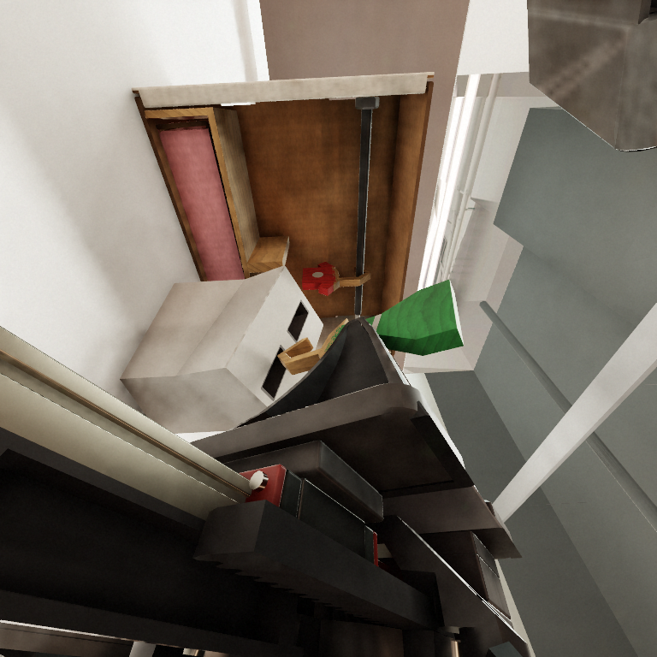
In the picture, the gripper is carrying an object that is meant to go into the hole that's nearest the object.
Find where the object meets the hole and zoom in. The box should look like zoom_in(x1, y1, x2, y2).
zoom_in(200, 240, 460, 500)
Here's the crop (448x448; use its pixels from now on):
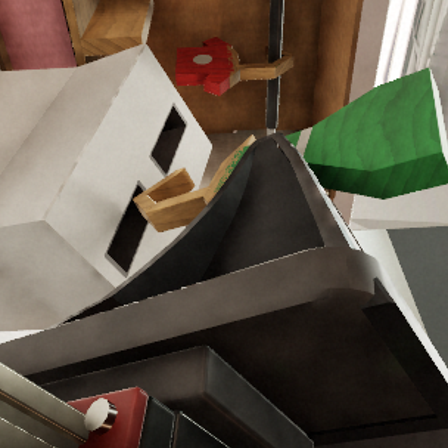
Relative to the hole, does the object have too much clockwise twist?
Yes.
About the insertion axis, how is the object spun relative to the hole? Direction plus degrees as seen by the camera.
CW 15°
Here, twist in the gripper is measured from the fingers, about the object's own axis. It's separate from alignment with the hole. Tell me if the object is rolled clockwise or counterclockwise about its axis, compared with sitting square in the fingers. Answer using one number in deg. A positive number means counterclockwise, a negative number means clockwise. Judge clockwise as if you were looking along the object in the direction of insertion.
-15
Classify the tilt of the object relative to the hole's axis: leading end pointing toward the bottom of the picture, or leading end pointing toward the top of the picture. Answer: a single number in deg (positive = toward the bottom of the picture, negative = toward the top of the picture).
6
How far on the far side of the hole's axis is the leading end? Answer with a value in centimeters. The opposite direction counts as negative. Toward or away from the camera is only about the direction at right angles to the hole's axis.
0.00
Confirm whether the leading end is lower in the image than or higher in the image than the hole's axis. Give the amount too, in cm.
Higher, 0.51 cm
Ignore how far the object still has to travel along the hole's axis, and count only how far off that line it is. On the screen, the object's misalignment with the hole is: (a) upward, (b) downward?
(a) upward
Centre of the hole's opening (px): [132, 226]
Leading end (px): [138, 208]
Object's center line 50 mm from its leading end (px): [291, 161]
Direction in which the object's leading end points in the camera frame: [-0.84, 0.29, 0.47]
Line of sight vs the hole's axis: 51°
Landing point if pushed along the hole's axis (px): [130, 209]
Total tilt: 6°
